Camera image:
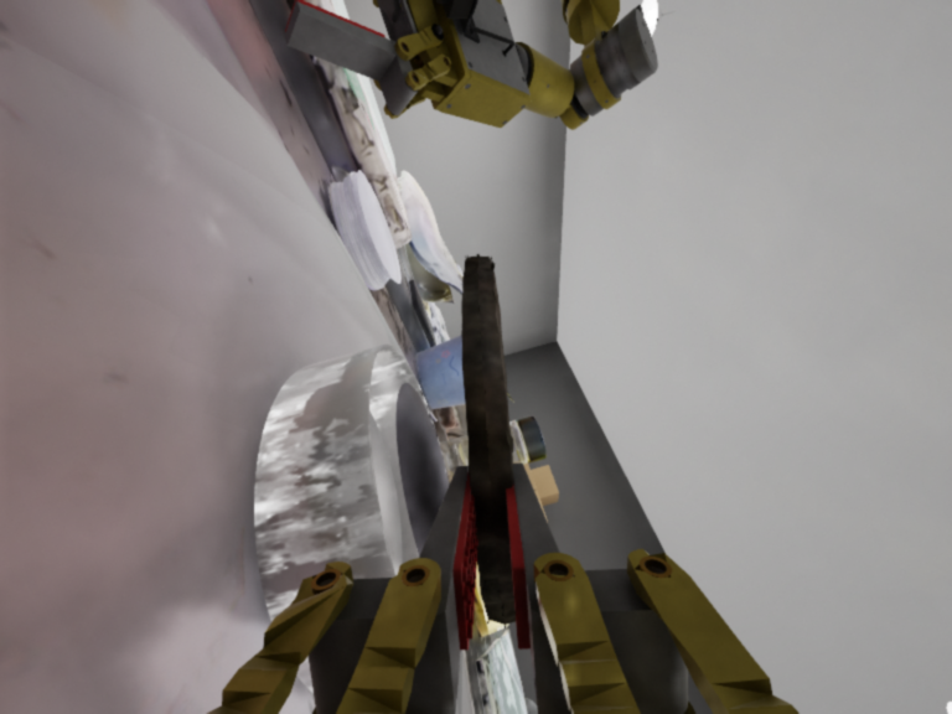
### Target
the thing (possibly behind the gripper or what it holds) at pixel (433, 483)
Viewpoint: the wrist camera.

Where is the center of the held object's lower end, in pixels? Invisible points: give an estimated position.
(477, 428)

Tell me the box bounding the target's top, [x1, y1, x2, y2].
[396, 383, 461, 610]

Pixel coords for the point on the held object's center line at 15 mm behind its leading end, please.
(500, 426)

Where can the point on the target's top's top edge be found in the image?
(410, 383)

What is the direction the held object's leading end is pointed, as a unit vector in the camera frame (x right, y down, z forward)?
[-1.00, 0.08, 0.05]

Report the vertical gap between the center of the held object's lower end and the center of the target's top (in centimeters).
3.75 cm

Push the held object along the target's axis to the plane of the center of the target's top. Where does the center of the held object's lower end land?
(421, 444)

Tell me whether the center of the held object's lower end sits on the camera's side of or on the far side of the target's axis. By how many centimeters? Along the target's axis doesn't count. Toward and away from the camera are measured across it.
Hard to tell from this view: somewhere between 1.60 cm to the camera's side and 0.10 cm to the far side. I'd look again from closer, or from another side.

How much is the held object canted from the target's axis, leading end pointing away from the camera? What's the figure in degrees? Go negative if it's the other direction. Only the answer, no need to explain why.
+1

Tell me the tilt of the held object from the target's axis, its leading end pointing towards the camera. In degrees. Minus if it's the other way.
-1
